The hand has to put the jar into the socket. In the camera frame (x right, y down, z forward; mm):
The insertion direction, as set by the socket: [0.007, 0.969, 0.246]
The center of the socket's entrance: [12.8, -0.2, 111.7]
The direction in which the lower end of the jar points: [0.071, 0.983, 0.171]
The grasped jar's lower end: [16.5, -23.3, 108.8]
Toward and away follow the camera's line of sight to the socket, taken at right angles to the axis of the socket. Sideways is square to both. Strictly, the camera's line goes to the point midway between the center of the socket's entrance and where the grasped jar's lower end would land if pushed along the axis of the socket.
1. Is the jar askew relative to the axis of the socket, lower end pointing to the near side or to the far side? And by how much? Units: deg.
Near side, 4°
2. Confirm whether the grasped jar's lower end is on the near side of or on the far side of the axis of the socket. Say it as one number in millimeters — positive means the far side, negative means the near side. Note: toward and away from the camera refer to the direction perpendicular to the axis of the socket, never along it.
3.3
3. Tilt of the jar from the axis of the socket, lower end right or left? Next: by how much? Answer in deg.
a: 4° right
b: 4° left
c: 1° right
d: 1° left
a
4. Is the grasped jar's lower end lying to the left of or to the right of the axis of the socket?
Right
